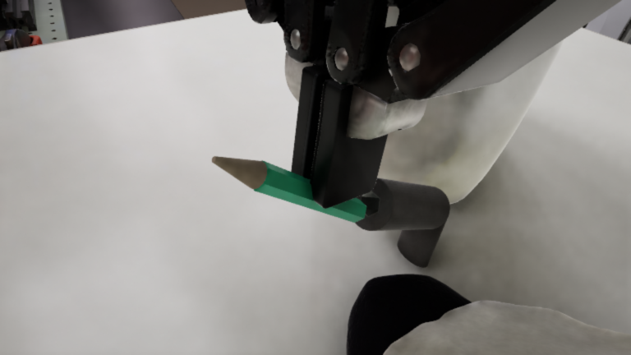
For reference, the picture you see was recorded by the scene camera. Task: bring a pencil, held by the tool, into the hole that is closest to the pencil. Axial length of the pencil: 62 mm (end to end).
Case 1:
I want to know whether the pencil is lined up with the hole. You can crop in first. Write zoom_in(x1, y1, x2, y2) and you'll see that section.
zoom_in(310, 160, 410, 260)
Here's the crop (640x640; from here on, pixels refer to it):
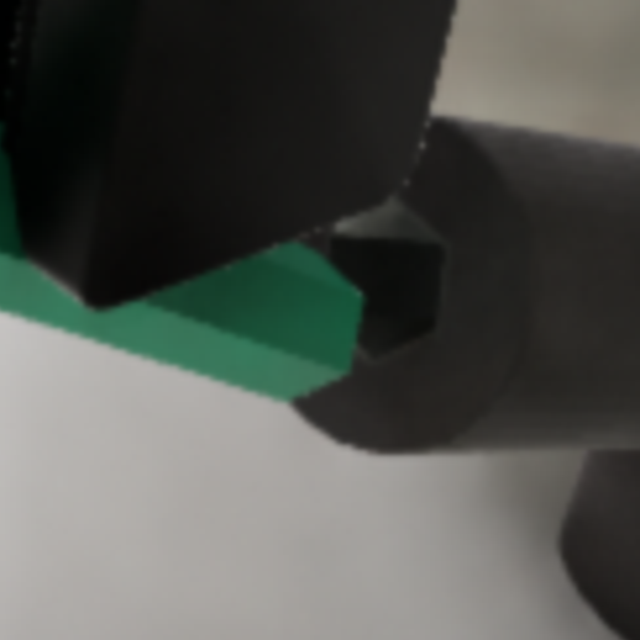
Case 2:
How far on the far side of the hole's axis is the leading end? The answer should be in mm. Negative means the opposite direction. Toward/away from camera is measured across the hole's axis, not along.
-0.5
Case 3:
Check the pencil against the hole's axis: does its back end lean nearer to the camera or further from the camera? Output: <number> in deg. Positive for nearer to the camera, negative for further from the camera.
1
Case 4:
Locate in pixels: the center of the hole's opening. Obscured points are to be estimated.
(382, 280)
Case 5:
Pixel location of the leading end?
(306, 328)
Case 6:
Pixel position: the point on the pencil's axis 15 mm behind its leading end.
(143, 269)
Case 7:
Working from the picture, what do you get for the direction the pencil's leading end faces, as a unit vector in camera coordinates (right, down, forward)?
[0.63, 0.26, 0.73]
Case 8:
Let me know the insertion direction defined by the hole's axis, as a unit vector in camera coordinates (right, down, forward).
[0.66, 0.08, 0.75]
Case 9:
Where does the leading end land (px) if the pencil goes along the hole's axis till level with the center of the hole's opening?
(387, 331)
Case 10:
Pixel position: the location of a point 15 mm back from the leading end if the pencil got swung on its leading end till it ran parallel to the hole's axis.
(134, 322)
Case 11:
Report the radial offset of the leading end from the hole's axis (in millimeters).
2.9
